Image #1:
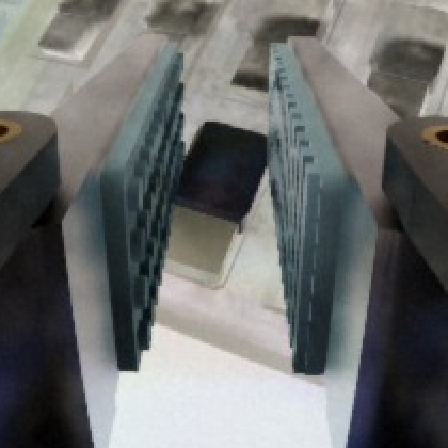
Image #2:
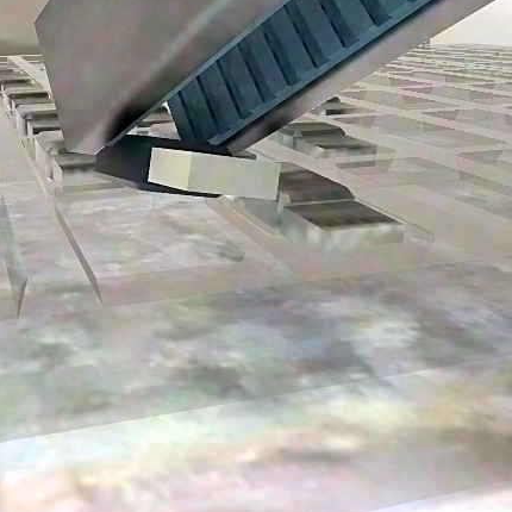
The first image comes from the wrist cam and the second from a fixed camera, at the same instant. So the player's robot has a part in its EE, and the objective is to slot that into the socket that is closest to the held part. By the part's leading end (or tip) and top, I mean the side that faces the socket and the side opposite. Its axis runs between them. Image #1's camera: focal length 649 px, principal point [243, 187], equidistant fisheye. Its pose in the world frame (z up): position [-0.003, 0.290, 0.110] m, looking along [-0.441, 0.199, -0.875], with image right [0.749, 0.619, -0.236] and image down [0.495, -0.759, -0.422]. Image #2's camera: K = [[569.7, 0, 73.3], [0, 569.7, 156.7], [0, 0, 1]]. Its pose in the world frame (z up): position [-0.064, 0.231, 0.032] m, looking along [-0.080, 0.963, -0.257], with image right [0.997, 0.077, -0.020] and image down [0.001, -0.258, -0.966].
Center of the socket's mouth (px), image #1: [209, 194]
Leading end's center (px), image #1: [214, 208]
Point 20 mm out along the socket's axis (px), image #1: [175, 144]
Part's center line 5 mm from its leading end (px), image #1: [213, 194]
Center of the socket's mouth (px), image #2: [132, 217]
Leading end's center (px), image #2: [171, 191]
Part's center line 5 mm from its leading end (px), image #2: [176, 156]
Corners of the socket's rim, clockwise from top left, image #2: [46, 188], [155, 179], [252, 259], [96, 278]
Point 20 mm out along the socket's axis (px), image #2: [132, 81]
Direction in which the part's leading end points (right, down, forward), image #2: [-0.13, 0.99, 0.03]
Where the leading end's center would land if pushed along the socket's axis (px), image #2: [170, 224]
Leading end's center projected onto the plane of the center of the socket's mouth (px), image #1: [221, 219]
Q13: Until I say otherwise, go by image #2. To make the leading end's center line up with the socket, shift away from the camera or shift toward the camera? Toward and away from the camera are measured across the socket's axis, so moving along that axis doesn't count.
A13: Away
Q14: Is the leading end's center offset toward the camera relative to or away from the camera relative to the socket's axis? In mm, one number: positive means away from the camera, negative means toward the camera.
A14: -2.4
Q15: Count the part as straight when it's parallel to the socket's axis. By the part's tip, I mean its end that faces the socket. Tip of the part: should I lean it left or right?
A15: Right.
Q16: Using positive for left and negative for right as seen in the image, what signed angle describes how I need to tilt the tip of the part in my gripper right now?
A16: -6.5°
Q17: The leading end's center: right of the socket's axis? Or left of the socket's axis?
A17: Right
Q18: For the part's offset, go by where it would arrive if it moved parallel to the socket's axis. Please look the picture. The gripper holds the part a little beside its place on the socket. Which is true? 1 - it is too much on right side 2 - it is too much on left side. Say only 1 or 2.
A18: 1
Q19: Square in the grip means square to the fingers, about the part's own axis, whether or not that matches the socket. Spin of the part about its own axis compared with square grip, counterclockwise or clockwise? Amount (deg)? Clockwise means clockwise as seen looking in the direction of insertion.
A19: Clockwise, 18.3°
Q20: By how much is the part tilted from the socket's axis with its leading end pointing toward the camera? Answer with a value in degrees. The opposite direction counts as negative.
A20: +14.2
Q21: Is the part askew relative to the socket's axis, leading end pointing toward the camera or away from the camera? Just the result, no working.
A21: Toward
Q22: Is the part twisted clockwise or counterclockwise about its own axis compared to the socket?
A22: Counterclockwise
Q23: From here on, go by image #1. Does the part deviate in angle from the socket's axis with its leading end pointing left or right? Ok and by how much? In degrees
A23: Left, 14.4°
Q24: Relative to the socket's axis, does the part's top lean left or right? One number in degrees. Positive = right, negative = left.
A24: +14.4
